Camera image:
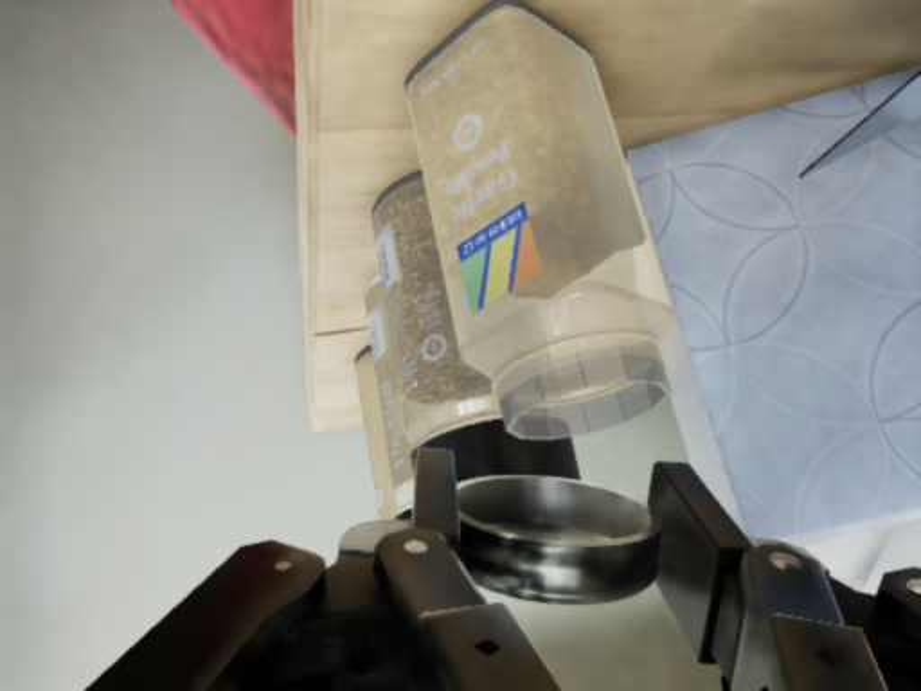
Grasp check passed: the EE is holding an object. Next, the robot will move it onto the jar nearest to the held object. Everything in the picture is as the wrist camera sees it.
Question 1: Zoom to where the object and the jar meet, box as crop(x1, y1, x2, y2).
crop(290, 171, 810, 691)
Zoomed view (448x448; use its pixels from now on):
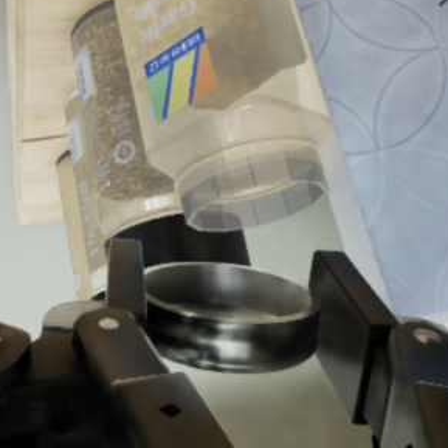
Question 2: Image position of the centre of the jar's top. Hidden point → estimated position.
[256, 207]
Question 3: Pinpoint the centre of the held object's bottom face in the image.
[225, 288]
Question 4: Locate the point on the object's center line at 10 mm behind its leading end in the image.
[221, 330]
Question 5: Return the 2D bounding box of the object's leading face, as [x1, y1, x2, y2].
[130, 261, 322, 323]
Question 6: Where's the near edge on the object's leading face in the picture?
[211, 319]
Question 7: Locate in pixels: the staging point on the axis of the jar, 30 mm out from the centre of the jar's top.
[286, 321]
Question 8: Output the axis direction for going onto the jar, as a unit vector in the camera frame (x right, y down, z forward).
[-0.18, -0.91, 0.38]
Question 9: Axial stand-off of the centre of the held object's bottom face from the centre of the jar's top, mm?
22 mm
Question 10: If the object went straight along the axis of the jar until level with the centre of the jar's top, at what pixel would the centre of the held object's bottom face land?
[204, 197]
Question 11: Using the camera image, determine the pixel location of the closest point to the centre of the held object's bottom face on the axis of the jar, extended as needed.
[278, 290]
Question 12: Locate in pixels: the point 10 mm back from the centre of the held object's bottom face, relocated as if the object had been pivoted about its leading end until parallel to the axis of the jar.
[235, 331]
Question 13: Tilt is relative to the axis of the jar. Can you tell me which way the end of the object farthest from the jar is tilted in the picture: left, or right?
Left
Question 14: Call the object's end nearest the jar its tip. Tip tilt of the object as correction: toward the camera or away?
As correction, the tip should be tilted 28° away from the camera.
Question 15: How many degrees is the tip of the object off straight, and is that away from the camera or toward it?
28°, toward the camera
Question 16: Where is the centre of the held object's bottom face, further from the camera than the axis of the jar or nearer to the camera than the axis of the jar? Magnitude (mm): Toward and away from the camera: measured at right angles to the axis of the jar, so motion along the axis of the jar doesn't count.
19 mm nearer
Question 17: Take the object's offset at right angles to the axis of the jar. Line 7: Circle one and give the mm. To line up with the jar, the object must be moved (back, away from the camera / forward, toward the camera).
Back, away from the camera, 19 mm
